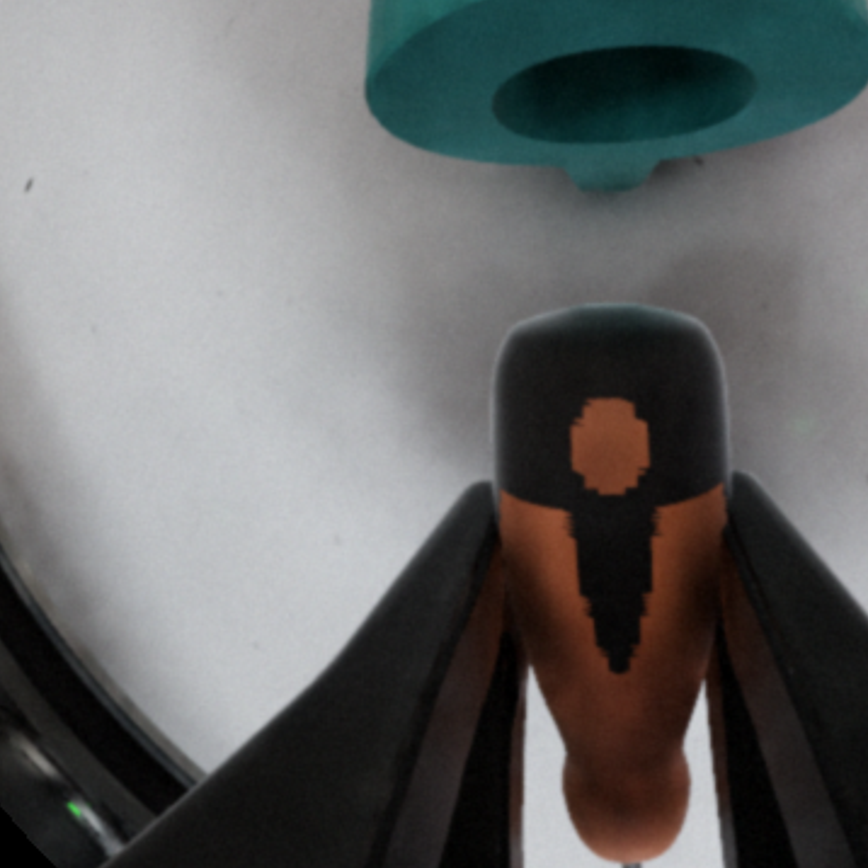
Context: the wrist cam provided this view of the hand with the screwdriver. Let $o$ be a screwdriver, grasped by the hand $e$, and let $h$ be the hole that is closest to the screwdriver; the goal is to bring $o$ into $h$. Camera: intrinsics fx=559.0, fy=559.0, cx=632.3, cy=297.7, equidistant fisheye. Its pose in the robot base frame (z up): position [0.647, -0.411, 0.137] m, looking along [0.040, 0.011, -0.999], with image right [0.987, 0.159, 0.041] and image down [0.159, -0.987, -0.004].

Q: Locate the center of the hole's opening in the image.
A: (624, 105)
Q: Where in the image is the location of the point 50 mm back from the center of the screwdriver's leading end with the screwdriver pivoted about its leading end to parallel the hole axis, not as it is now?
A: (647, 726)
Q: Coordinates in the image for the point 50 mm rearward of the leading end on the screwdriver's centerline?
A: (621, 707)
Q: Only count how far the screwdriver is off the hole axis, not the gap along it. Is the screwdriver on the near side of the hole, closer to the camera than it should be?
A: No
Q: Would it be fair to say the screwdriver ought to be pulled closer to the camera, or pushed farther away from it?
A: pulled
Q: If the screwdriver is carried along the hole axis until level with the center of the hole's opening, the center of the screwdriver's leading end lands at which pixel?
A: (592, 116)
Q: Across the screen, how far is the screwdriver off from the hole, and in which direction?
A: 3.2 mm to the left
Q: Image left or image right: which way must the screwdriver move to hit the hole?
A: Image right
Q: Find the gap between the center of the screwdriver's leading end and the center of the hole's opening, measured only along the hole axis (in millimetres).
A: 18.5 mm
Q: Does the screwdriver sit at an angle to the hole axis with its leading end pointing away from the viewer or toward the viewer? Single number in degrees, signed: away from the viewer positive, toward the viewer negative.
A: -4
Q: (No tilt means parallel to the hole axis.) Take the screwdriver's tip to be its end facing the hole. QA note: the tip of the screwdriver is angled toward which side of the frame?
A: Right
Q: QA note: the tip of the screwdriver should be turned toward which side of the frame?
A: Left
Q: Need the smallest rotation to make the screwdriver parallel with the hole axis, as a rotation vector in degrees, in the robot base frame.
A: [-4, -1, 3]
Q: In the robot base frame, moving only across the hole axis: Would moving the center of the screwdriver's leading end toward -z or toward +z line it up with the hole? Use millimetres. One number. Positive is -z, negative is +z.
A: -2.7
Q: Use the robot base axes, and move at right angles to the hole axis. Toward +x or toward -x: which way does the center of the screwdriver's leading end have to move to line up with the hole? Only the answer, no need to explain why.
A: +x
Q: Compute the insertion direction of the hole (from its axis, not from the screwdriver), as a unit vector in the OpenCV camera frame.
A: [-0.08, -1.00, 0.00]
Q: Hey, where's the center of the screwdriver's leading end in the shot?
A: (606, 305)
